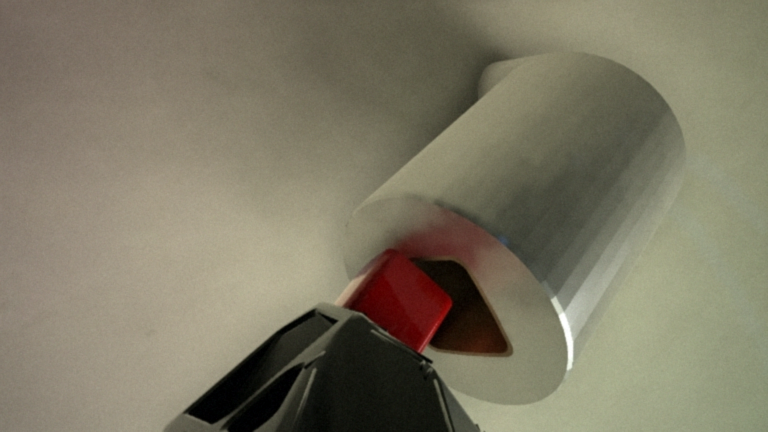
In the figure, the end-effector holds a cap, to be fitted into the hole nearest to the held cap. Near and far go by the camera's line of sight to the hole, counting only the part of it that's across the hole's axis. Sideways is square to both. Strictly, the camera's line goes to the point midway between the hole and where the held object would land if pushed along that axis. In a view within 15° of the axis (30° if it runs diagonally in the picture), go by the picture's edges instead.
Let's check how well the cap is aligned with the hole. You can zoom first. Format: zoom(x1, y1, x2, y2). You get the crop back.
zoom(270, 100, 570, 400)
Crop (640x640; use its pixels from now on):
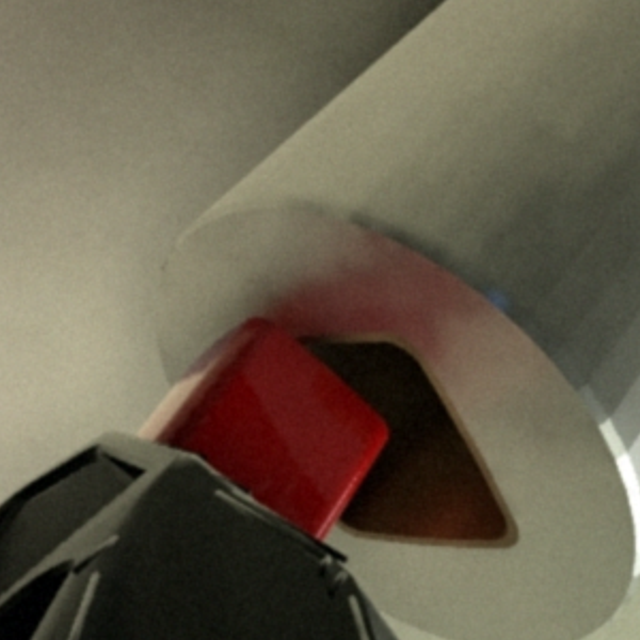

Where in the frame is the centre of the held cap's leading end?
(287, 397)

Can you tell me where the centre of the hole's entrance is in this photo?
(371, 443)

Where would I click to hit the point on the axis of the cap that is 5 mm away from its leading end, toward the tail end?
(244, 458)

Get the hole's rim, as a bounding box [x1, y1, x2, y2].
[232, 336, 522, 544]

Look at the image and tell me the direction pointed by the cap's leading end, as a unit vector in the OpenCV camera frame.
[0.52, -0.64, 0.57]

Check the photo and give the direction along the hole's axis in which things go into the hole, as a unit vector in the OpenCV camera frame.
[0.59, -0.55, 0.59]

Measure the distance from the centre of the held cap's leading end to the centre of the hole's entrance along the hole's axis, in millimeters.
1

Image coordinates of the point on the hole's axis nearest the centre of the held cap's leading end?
(360, 457)

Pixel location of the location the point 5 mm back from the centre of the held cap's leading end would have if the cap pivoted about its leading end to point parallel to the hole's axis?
(237, 451)

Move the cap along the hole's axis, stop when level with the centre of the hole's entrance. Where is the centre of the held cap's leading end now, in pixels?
(299, 385)

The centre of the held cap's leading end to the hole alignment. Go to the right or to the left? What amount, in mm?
6 mm right

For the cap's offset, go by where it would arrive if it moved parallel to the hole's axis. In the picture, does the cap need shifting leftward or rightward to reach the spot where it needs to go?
It needs shifting rightward.

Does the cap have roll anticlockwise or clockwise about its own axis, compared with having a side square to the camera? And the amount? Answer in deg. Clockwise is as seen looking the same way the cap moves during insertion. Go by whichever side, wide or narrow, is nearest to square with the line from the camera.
11 degrees clockwise

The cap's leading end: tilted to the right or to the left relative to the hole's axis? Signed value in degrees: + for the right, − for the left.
-6

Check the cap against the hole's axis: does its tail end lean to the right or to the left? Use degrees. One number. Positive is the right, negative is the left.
6

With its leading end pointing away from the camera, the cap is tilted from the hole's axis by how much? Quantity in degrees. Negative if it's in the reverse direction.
-2

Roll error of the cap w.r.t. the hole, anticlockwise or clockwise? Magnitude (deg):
21 degrees anticlockwise

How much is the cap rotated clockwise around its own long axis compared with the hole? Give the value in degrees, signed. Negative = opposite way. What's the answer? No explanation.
-21
